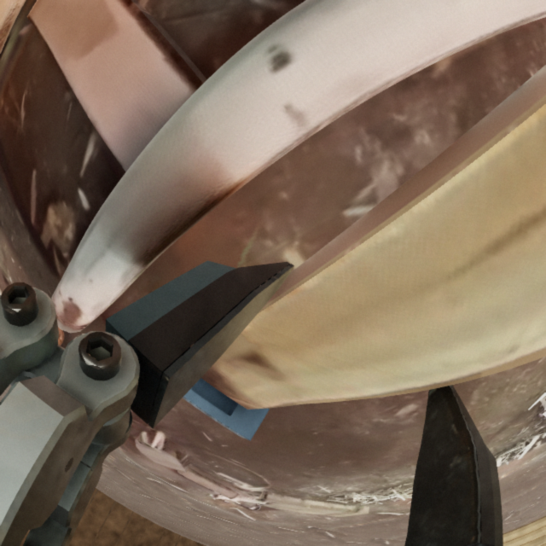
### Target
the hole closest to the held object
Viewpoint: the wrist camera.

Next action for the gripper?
Tilt the held object's back end 4° left, pivoting on its leading end. Shift the held object 12.3 mm left and 4.0 mm down in the image. Then push it straight in.
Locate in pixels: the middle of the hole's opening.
(203, 386)
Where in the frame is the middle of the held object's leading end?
(221, 382)
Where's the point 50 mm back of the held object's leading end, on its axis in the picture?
(246, 376)
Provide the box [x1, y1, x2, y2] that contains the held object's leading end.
[184, 351, 256, 409]
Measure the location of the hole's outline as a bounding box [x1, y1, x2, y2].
[165, 353, 241, 416]
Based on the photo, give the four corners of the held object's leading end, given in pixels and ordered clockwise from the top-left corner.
(195, 351), (256, 395), (247, 409), (184, 366)
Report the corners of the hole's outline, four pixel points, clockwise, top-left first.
(178, 353), (241, 399), (230, 416), (165, 369)
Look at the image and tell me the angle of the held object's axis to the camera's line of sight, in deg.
18°
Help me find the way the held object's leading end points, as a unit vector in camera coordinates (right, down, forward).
[-0.46, 0.42, 0.78]
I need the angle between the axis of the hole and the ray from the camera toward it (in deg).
11°
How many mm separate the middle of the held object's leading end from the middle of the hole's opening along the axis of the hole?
Can't tell exactly from nearly end-on: probably 0 to 23 mm. A look from the side would settle it.
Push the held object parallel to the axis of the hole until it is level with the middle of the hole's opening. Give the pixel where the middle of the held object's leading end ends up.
(219, 382)
